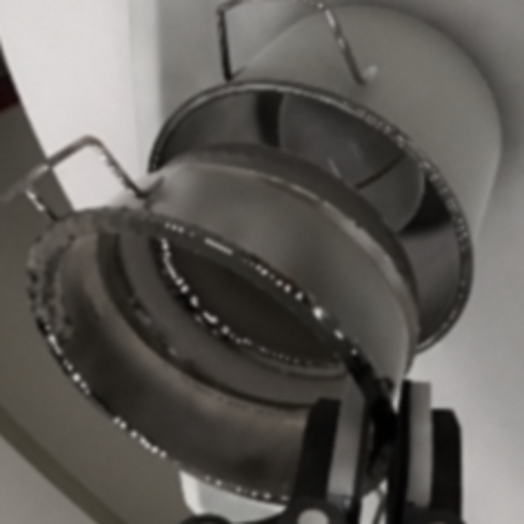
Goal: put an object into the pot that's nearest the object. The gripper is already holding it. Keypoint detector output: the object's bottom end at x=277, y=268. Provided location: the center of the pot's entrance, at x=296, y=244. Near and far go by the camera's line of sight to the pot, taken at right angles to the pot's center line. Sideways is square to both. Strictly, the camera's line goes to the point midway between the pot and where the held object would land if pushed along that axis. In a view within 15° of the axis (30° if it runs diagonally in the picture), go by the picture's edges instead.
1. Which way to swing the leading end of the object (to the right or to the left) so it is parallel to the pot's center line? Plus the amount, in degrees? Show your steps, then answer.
Leading end at x=277, y=268
30 mm back along its center line: x=227, y=343
If it were straight, that would be at x=228, y=344
The difference has a component of 1.8 px to the left
At about 4.06 px/mm, that's 1.8 / 4.06 = 0.4 mm
Its tail end leans asin(0.4 / 30) = 1° that way, so its leading end points to the right
Answer: 1 degree left
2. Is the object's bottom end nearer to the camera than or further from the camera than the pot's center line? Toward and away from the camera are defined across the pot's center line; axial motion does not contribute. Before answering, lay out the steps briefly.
Leading end at x=277, y=268, pot at x=296, y=244
Gap along the axis ≈ 3.5 mm
Pushed straight in, it lands at x=282, y=260
Its miss has a component of 20.9 px further from the camera
Scale that way ≈ 2.51 px/mm
Offset = 20.9 / 2.51 = 8.3 mm
Answer: Further
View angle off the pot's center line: 46 degrees
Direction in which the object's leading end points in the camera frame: [0.34, -0.61, 0.72]
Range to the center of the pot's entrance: 18.0 cm
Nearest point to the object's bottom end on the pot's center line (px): x=291, y=252
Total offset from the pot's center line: 8.4 mm
